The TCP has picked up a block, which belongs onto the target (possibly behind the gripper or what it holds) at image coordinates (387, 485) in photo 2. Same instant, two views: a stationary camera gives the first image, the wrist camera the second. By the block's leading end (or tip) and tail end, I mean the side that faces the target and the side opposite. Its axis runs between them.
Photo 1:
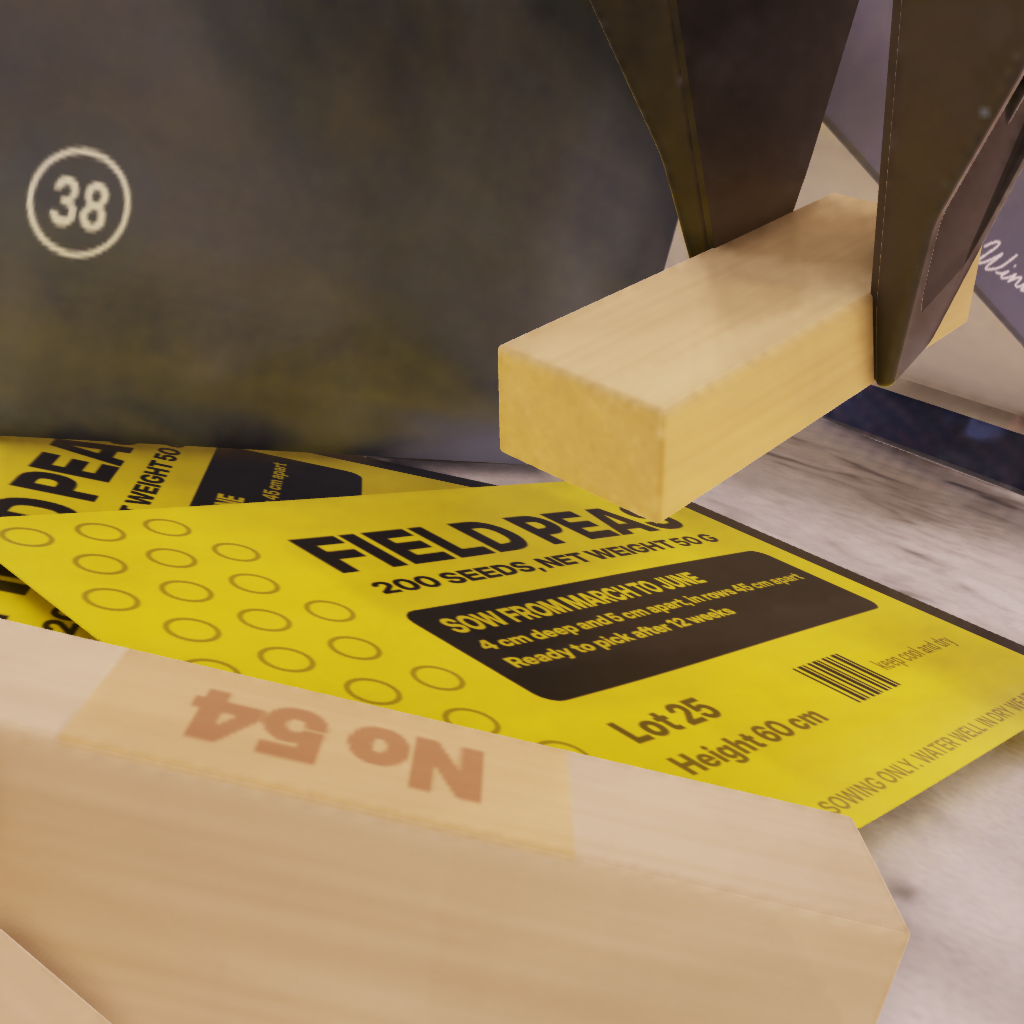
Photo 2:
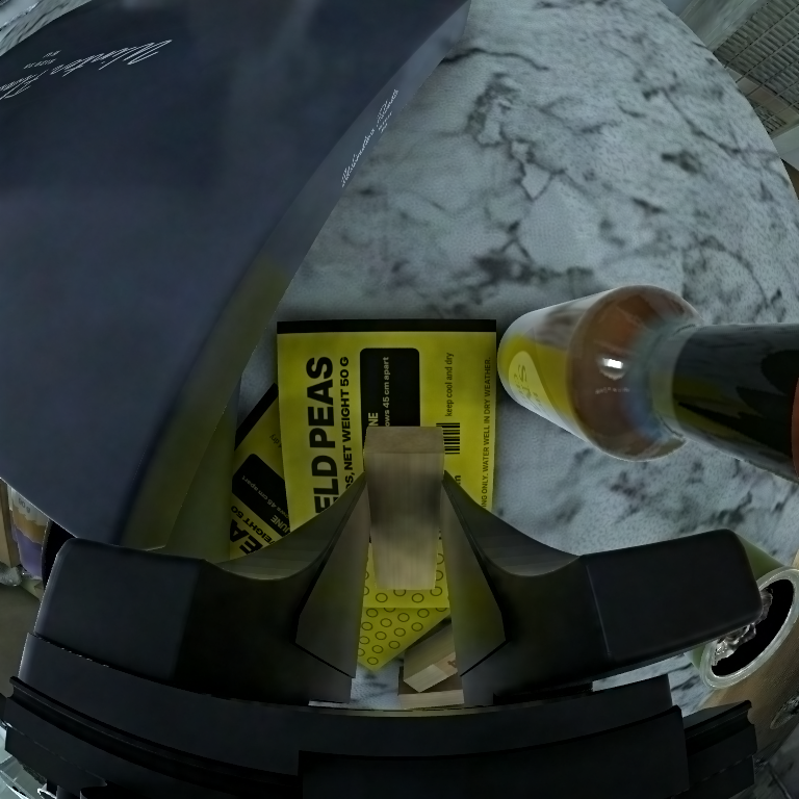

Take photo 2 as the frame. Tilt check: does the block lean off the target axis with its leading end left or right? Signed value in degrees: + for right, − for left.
-3.1
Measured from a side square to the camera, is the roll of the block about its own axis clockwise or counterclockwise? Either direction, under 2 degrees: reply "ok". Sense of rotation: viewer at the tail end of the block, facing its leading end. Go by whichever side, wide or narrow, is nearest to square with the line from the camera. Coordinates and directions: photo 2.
ok
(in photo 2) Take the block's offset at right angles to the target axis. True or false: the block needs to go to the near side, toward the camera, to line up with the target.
False
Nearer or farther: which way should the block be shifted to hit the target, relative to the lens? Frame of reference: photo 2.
Farther
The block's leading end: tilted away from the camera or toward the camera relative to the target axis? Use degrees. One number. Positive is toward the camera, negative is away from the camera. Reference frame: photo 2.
22.2
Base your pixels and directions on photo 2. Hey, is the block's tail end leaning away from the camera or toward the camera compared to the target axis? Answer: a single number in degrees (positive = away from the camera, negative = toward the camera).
22.2
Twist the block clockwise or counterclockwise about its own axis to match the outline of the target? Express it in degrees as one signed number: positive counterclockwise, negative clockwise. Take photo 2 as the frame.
0.8
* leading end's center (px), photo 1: (754, 381)
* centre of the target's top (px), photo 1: (602, 617)
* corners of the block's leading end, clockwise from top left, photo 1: (497, 452), (821, 280), (968, 322), (658, 526)
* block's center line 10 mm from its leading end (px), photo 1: (761, 314)
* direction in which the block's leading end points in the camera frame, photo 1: [0.01, 0.84, 0.54]
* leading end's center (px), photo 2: (405, 505)
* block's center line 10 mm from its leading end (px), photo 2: (404, 524)
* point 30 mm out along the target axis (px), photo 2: (382, 509)
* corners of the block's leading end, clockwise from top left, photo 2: (367, 425), (442, 425), (433, 563), (377, 563)
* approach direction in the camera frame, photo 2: [0.03, -0.13, 0.99]
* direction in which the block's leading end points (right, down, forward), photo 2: [0.02, -0.50, 0.87]
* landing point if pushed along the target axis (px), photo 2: (406, 474)
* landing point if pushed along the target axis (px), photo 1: (675, 639)
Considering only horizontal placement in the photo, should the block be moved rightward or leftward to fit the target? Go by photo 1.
It should be moved leftward.
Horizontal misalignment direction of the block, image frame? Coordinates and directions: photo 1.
right
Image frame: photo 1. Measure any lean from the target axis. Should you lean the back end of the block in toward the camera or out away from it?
away
